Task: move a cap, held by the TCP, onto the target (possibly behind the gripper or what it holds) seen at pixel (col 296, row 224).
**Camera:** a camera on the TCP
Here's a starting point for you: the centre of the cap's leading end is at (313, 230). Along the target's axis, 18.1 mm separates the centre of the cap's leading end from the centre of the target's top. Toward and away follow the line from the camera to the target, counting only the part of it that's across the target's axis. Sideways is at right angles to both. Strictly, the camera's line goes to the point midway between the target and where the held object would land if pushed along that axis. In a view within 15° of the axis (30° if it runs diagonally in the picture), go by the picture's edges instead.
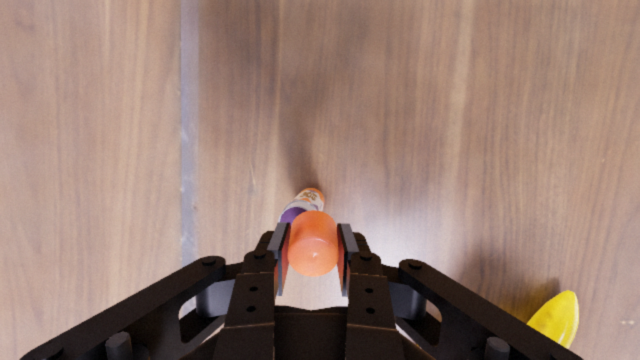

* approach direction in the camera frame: [0.07, -0.08, 0.99]
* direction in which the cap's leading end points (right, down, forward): [0.00, -0.41, 0.91]
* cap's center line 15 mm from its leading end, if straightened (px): (311, 237)
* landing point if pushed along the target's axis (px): (316, 222)
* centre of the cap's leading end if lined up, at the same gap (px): (291, 231)
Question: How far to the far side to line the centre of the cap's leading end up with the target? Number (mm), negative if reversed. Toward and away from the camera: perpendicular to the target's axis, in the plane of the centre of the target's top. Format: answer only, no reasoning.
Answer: 7
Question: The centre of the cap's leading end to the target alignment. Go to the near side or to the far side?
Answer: far side
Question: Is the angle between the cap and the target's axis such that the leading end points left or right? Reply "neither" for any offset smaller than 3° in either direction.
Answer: left
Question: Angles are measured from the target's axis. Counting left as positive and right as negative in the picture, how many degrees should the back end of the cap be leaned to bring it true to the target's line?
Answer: 12°
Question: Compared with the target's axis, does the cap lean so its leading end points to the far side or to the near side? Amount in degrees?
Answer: near side, 16°
